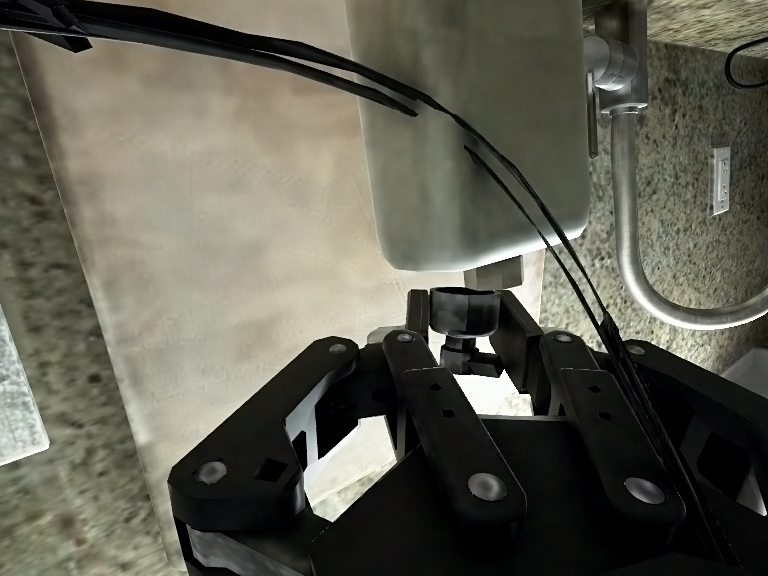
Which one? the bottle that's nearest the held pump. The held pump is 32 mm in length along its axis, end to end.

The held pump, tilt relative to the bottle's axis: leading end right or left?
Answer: right
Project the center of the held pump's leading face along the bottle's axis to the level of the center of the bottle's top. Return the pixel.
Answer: (463, 279)
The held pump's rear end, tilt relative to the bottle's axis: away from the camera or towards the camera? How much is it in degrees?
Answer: 5° towards
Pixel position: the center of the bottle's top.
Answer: (494, 283)
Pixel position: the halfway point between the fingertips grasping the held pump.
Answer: (458, 311)
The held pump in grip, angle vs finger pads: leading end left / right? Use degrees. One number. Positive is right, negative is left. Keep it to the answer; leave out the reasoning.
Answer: 3
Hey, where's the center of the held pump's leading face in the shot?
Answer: (464, 289)
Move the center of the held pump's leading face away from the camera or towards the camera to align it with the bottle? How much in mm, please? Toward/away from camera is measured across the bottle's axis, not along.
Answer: 10.0 mm towards
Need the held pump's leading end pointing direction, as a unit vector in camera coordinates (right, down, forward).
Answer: [0.05, -0.99, -0.15]
